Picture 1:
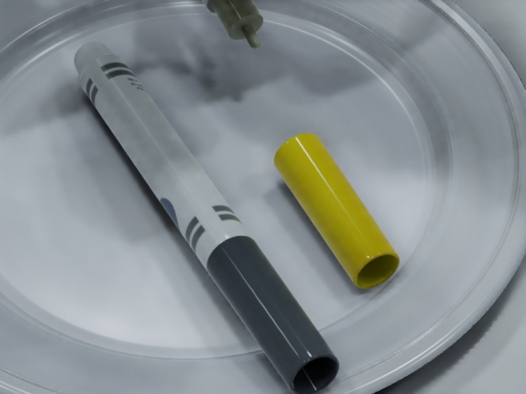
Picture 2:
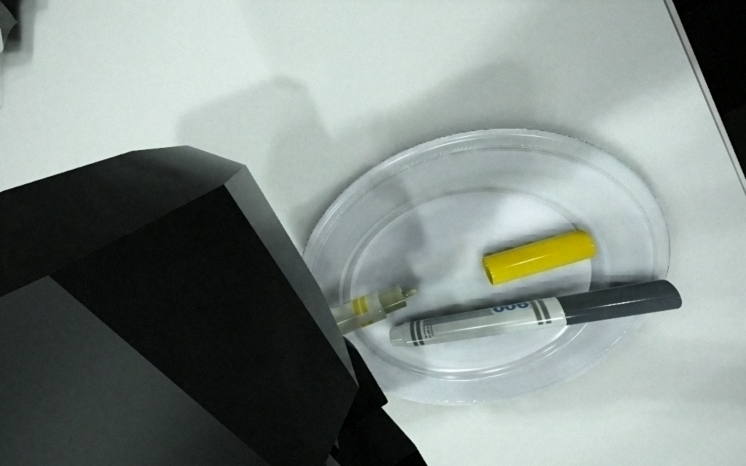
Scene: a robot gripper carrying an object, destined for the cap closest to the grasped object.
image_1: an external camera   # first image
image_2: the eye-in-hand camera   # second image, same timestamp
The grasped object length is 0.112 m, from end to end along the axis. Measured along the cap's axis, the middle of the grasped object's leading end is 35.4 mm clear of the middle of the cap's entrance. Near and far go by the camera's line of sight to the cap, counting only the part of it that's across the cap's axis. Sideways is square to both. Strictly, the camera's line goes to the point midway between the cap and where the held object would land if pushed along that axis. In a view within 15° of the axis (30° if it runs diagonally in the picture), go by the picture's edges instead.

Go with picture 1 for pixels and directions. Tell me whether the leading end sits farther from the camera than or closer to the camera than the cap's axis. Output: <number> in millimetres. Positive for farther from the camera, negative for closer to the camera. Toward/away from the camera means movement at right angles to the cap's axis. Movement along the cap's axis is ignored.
-2.8
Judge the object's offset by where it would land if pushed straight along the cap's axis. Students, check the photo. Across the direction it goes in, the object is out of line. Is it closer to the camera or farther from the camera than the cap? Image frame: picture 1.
Closer
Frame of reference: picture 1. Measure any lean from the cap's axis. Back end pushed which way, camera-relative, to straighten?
Away from the camera.
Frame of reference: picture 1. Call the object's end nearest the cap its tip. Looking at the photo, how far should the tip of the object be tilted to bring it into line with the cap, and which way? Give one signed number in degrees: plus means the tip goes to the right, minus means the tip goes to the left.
4°
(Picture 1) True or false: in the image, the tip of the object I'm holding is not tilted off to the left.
False
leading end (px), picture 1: [257, 47]
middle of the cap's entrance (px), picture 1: [297, 152]
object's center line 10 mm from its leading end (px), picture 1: [242, 21]
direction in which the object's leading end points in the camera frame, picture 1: [0.43, 0.79, -0.45]
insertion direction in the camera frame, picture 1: [0.45, 0.69, -0.57]
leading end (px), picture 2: [417, 289]
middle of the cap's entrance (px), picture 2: [487, 271]
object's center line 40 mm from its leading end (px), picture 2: [344, 318]
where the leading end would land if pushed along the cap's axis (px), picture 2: [489, 269]
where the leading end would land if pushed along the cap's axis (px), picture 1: [316, 132]
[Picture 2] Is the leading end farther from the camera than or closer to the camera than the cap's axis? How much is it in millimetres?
closer, 7.8 mm
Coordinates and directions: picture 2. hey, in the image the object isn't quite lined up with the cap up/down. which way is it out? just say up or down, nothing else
up
